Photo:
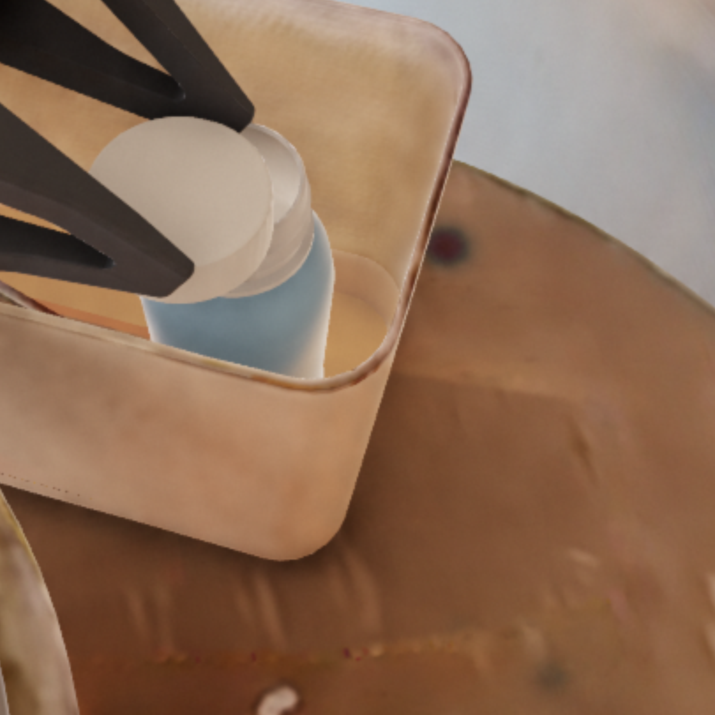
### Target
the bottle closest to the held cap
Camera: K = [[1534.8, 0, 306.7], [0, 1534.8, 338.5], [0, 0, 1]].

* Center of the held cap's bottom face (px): [181, 225]
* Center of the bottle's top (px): [230, 178]
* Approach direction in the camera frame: [-0.01, 0.51, 0.86]
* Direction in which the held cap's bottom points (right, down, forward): [-0.02, 0.50, 0.87]

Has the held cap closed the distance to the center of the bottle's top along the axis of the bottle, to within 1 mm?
Yes
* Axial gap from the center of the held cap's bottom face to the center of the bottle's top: 1 mm
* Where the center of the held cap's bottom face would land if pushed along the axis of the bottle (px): [181, 228]
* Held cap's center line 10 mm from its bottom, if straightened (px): [178, 199]
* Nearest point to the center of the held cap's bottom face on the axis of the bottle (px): [230, 175]

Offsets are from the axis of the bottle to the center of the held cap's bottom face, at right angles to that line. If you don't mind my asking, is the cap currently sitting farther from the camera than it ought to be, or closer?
closer

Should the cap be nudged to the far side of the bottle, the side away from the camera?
Yes

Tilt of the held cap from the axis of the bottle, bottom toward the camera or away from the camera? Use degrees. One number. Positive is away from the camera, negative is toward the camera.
1

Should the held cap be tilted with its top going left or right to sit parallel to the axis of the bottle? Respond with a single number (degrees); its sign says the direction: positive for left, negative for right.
1

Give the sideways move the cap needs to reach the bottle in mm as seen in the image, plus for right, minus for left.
+12 mm

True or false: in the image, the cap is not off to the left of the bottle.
False
